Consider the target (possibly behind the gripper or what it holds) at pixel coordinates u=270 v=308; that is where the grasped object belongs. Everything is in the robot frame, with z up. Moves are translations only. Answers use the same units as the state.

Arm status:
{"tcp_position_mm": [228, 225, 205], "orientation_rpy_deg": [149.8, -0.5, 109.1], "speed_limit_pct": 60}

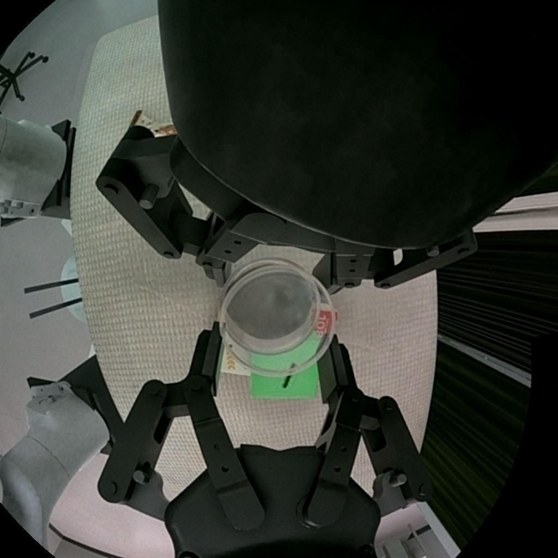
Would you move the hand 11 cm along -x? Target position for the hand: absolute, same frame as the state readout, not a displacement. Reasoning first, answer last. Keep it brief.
Now at [228, 225, 205]
Move by [-110, 0, 0]
x: 228 - 110 = 118
y: 225 + 0 = 225
z: 205 + 0 = 205
So: [118, 225, 205]
